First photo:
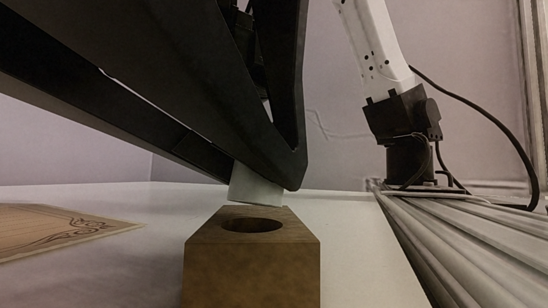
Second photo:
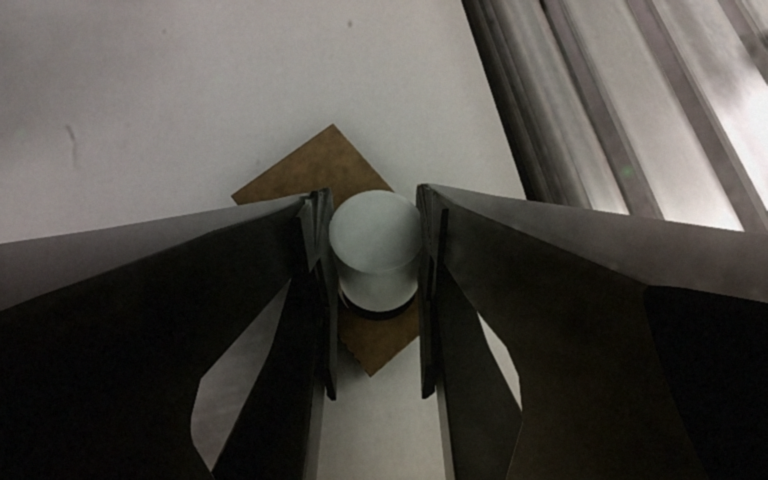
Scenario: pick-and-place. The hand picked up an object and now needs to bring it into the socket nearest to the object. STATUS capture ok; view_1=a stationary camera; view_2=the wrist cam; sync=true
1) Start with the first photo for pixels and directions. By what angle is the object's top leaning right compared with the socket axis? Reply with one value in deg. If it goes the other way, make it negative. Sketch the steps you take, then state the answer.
Bottom at (254, 204)
10 mm back along its center line: (258, 176)
If it were straight, that would be at (254, 175)
The difference has a component of 3.8 px right
At about 2.78 px/mm, that's 3.8 / 2.78 = 1.4 mm
Its top leans asin(1.4 / 10) = 8° that way, so its bottom points left
So: 8
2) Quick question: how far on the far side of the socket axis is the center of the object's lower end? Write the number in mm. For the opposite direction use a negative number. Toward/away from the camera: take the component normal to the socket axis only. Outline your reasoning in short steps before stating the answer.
Bottom at (254, 204), socket at (252, 224)
Gap along the axis ≈ 6.9 mm
Pushed straight in, it lands at (253, 224)
Its miss has a component of 0.1 px toward the camera
Scale that way ≈ 0.7 px/mm
Offset = 0.1 / 0.7 = 0.1 mm
So: -0.1
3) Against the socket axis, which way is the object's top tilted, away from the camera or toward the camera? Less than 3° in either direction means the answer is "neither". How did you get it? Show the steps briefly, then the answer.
If it were straight, the object would be seen about 82° from end-on
It's seen about 92° from end-on
Its top leans 92 - 82 = 10° away from the camera, so its bottom points toward the camera
So: away
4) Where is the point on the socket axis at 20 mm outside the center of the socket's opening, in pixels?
(253, 166)
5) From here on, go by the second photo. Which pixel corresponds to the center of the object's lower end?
(379, 272)
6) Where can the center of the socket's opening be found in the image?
(378, 278)
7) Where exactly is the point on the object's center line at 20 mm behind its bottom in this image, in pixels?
(377, 231)
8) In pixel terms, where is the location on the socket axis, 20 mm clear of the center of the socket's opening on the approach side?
(376, 262)
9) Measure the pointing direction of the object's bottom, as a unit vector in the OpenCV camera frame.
[0.01, 0.47, 0.88]
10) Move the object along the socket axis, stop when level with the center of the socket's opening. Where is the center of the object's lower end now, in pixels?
(379, 277)
